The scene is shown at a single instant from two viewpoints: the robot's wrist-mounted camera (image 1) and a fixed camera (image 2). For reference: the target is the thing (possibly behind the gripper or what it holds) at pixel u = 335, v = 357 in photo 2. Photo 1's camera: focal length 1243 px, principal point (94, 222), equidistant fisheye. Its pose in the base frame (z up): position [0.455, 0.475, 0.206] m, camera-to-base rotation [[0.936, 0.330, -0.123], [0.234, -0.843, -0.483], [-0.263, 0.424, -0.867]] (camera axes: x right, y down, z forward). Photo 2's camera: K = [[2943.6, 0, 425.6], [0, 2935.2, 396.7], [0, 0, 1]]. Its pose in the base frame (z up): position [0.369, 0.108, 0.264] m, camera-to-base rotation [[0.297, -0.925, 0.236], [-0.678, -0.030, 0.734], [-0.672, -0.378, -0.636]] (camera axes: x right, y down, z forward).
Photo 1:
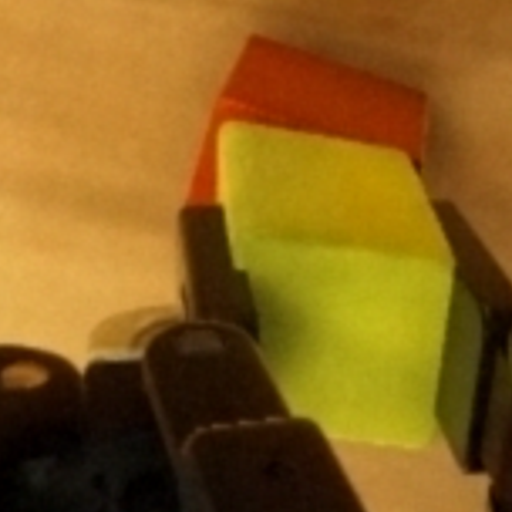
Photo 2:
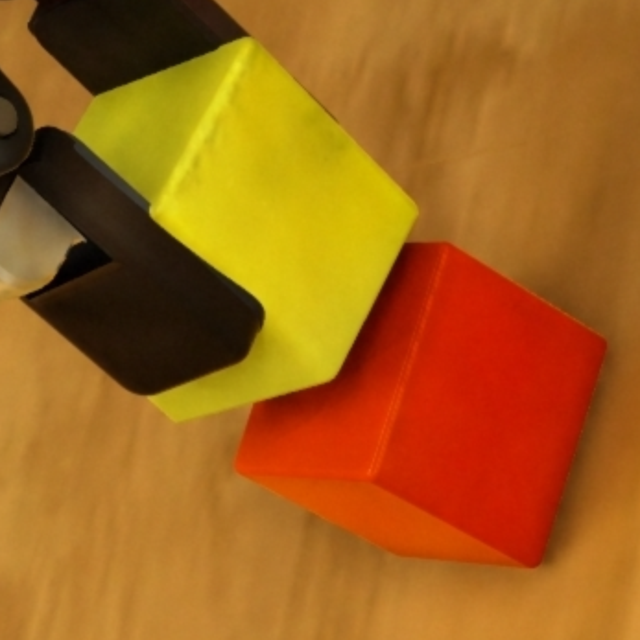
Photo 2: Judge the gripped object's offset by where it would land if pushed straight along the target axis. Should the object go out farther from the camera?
No
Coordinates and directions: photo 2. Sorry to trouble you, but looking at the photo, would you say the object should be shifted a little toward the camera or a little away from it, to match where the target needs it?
toward
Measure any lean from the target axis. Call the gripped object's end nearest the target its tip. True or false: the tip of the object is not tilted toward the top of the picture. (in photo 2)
True
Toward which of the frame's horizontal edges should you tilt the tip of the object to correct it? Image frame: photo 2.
Toward the top edge
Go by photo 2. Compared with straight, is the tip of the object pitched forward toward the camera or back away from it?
The tip is pitched forward toward the camera.
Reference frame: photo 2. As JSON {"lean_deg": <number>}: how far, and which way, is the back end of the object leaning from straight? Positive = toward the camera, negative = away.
{"lean_deg": -6}
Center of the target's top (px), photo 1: (293, 209)
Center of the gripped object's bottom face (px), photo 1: (310, 221)
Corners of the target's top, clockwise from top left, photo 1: (218, 91), (426, 164), (362, 319), (168, 250)
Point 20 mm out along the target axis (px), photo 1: (276, 268)
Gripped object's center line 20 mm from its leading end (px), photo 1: (329, 290)
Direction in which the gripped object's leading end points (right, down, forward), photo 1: [0.02, -0.47, 0.88]
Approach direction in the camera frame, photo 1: [0.26, -0.42, 0.87]
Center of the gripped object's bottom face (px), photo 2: (298, 317)
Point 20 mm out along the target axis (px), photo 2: (223, 294)
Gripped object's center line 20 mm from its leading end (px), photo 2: (197, 220)
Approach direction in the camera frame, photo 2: [0.67, 0.38, 0.64]
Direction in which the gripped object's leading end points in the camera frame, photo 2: [0.60, 0.59, 0.54]
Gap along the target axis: 6.3 mm
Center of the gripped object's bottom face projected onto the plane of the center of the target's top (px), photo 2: (332, 336)
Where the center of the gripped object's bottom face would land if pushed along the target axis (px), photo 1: (315, 203)
